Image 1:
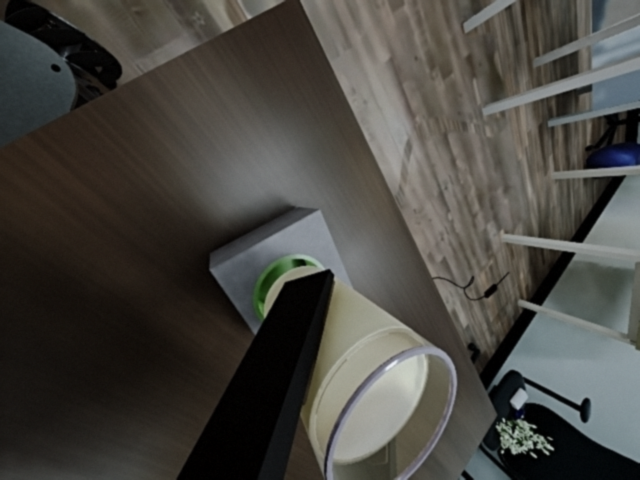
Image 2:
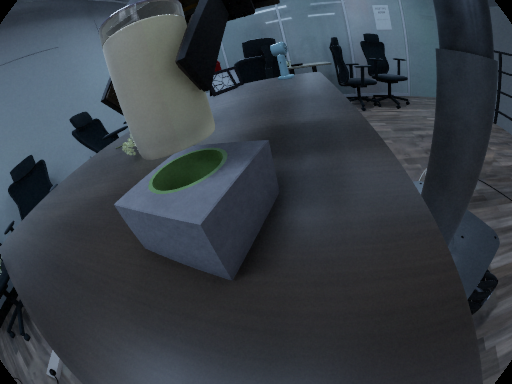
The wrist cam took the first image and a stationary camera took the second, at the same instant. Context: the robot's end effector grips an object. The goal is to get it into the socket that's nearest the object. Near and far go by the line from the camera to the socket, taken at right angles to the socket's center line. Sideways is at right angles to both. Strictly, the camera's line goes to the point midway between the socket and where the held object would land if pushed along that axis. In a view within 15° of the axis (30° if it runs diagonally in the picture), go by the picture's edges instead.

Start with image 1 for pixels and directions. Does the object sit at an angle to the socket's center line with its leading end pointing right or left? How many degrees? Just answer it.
right, 1.5 degrees
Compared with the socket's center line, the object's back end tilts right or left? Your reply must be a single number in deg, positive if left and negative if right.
1.5
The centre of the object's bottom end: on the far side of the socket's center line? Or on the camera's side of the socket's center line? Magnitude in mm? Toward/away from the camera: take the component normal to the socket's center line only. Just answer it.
camera's side, 2.4 mm
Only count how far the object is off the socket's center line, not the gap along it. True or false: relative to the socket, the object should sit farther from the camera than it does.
True
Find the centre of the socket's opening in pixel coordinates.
(294, 293)
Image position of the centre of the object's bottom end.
(302, 302)
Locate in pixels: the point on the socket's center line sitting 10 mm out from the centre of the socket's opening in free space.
(299, 298)
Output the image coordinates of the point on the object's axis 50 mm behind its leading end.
(343, 353)
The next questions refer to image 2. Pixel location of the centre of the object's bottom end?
(178, 141)
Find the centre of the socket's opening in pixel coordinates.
(186, 167)
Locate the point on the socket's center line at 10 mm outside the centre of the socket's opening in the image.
(180, 154)
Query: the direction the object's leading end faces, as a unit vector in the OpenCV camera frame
[0.22, 0.81, 0.54]
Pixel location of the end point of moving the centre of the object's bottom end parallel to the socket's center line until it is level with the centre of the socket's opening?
(189, 167)
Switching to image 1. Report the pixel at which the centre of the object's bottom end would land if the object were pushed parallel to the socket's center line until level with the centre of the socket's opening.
(292, 290)
